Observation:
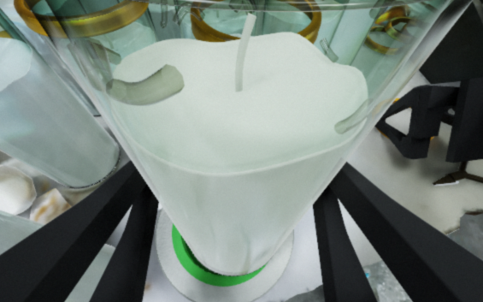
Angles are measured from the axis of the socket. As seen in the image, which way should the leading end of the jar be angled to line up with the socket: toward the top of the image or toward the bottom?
top
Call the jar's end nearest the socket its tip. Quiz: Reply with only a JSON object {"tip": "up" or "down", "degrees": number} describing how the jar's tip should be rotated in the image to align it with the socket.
{"tip": "up", "degrees": 6}
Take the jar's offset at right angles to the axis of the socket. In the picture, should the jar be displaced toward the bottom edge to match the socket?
No
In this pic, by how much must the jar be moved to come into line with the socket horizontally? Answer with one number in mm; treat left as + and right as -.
+7.2 mm
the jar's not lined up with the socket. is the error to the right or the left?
to the right
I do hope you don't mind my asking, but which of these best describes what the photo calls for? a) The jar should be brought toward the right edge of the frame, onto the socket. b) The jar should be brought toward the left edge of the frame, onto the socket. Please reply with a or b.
b
